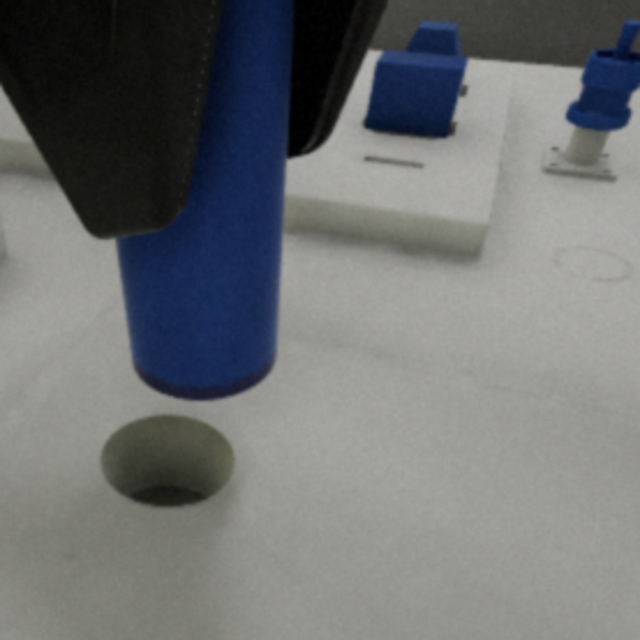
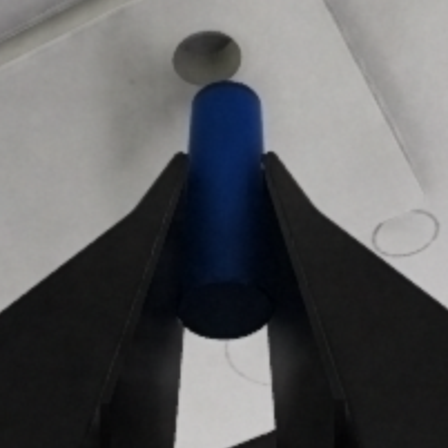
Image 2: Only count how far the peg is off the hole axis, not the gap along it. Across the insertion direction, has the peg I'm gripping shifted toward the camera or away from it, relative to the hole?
It has shifted away from the camera.
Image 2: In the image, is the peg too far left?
No
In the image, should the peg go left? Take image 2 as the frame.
Yes
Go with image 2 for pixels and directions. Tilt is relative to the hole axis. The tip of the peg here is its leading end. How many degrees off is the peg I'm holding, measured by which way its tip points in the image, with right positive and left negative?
5.3°
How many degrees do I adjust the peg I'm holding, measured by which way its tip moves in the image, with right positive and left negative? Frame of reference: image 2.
-5.3°
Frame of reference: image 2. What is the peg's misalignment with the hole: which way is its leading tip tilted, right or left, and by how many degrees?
Right, 5.3 degrees
